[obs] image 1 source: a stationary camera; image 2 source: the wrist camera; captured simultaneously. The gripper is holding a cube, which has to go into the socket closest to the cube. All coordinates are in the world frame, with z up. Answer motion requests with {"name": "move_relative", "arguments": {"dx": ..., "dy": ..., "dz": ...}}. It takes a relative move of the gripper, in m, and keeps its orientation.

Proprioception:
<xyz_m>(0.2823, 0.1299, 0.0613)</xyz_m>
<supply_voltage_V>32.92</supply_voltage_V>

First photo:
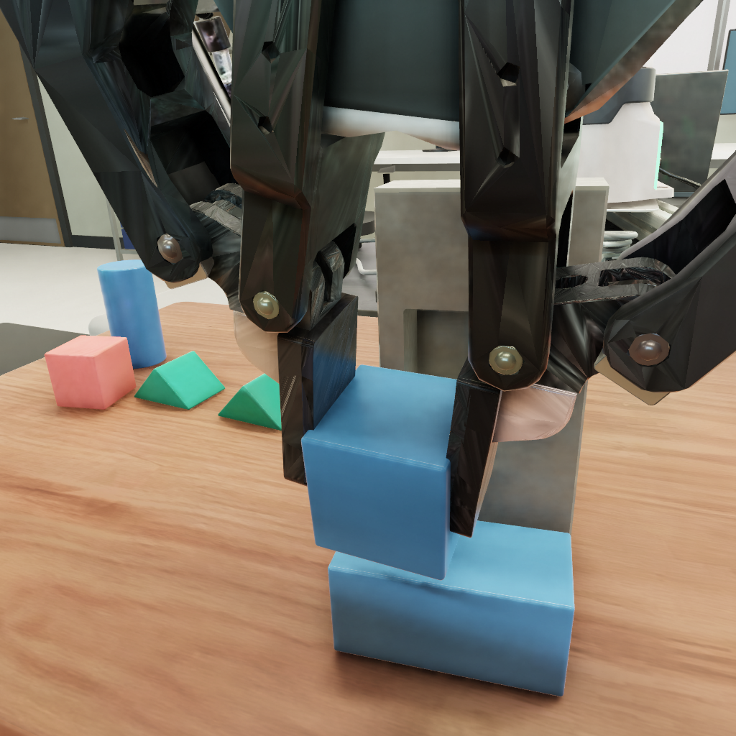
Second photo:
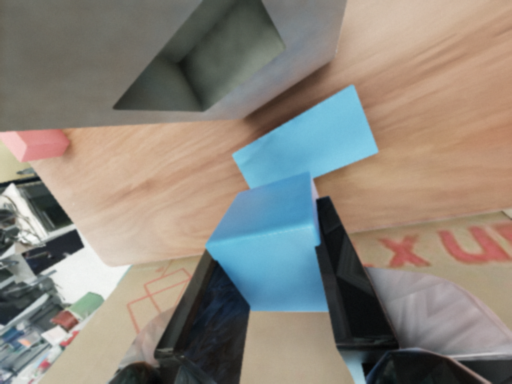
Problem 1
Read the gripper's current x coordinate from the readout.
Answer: 0.2823 m
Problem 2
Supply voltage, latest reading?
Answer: 32.92 V
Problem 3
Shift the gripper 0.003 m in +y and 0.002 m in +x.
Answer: {"name": "move_relative", "arguments": {"dx": 0.0020, "dy": 0.0030, "dz": 0.0000}}
